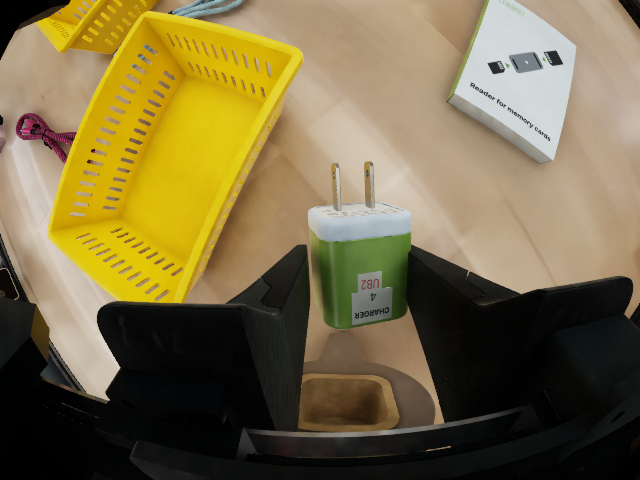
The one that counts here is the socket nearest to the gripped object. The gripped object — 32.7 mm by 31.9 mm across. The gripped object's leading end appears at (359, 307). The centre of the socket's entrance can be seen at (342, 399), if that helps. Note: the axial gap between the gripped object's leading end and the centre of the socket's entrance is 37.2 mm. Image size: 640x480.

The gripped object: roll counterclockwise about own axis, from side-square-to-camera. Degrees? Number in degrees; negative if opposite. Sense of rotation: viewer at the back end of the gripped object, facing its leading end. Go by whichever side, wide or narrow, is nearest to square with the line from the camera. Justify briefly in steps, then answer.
Across its leading end, its midline runs from (319, 314) to (395, 300)
Square to the camera, that would run from (318, 307) to (399, 306)
So it's rolled about 18° counterclockwise
Answer: 18
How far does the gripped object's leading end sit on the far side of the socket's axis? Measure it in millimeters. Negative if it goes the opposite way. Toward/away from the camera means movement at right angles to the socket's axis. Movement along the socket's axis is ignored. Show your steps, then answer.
Leading end at (359, 307), socket at (342, 399)
Gap along the axis ≈ 37.2 mm
Pushed straight in, it lands at (353, 387)
Its miss has a component of 12.8 px to the far side
Scale that way ≈ 1.26 px/mm
Offset = 12.8 / 1.26 = 10.2 mm
Answer: 10.2
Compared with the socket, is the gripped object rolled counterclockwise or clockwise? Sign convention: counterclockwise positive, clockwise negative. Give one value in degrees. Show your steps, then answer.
Across its leading end, its midline runs from (319, 314) to (395, 300)
Matched to the socket, that would run from (318, 309) to (398, 305)
So it's rolled about 15° counterclockwise
Answer: 15
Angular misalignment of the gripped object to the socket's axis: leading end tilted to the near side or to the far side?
far side
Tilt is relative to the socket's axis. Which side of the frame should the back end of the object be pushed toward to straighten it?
Right
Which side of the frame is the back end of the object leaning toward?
Left
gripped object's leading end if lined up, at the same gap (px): (346, 315)
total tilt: 12°
